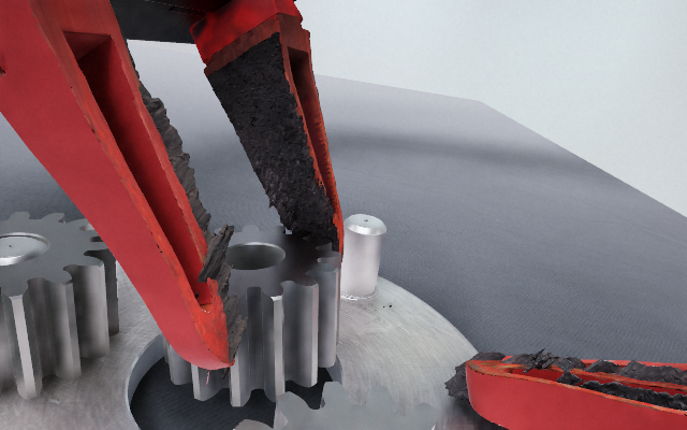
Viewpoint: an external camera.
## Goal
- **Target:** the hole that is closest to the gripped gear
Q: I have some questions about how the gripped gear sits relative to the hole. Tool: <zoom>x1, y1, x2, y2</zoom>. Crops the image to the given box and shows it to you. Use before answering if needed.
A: <zoom>60, 30, 460, 430</zoom>
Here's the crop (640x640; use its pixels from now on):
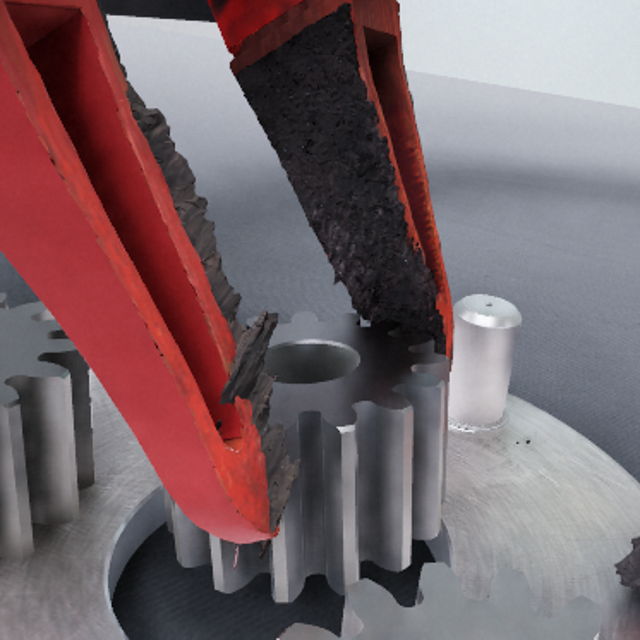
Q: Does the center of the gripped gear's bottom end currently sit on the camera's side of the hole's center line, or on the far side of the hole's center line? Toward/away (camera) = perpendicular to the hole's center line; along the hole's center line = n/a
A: far side
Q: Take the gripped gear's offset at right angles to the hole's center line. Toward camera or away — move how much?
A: 4.4 mm toward the camera.
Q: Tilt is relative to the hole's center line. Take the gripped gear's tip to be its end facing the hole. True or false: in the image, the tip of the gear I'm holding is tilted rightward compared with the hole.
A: True
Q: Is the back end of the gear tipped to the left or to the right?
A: left
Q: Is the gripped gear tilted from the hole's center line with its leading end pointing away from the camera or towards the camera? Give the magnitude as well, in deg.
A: 4 degrees towards
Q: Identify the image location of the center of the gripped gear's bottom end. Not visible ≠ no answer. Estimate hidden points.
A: [311, 505]
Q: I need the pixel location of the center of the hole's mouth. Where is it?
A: [290, 544]
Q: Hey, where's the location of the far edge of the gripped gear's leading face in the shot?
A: [317, 437]
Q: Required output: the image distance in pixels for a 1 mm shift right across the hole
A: 6.6
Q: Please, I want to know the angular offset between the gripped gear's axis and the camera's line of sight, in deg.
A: 55
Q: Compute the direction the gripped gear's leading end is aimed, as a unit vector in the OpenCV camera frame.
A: [-0.03, 0.95, 0.32]
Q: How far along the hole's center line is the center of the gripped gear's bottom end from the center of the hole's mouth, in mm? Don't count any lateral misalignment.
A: 3.9 mm
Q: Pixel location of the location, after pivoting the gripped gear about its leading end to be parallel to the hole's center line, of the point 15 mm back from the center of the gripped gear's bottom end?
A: [319, 425]
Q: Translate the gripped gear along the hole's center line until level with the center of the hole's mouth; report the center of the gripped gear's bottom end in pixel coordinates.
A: [310, 525]
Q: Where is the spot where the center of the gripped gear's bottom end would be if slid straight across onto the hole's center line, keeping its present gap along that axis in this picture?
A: [291, 524]
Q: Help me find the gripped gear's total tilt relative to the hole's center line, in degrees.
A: 7
